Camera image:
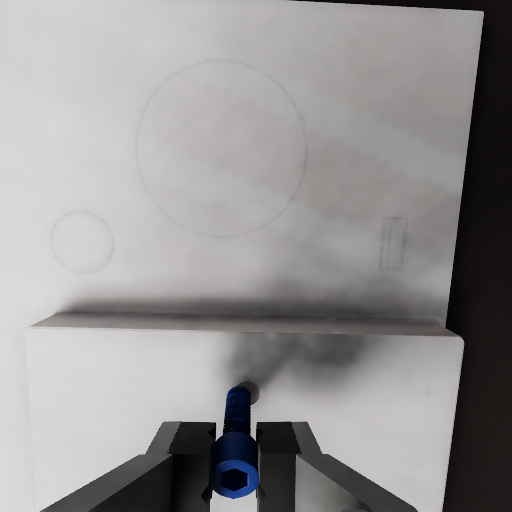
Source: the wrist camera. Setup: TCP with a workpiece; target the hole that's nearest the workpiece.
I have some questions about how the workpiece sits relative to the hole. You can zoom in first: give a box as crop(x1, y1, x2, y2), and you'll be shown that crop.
crop(190, 370, 320, 500)
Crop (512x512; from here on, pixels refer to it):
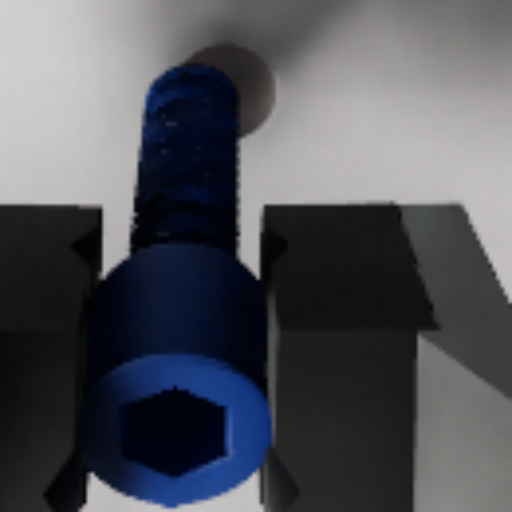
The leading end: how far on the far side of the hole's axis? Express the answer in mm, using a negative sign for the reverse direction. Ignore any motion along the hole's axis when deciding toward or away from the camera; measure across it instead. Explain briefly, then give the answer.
Leading end at (192, 98), hole at (224, 93)
Gap along the axis ≈ 1.0 mm
Pushed straight in, it lands at (192, 91)
Its miss has a component of 1.4 px towards the camera
Scale that way ≈ 10.52 px/mm
Offset = 1.4 / 10.52 = 0.1 mm
Final answer: -0.1
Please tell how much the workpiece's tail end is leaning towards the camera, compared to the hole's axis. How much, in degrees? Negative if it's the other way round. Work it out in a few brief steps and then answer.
If it were straight, the workpiece would be seen about 34° from end-on
It's seen about 41° from end-on
Its tail end leans 41 - 34 = 7° away from the camera, so its leading end points towards the camera
Final answer: -7
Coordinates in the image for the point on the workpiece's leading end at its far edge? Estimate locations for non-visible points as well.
(190, 137)
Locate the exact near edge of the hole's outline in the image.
(226, 45)
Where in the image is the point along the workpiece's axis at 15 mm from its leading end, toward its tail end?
(184, 247)
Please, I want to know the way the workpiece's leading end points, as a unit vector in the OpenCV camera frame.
[-0.02, -0.25, 0.97]
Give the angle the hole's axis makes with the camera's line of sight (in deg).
34
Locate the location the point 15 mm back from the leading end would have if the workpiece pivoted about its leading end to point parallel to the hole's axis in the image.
(183, 224)
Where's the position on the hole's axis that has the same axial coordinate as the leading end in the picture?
(224, 100)
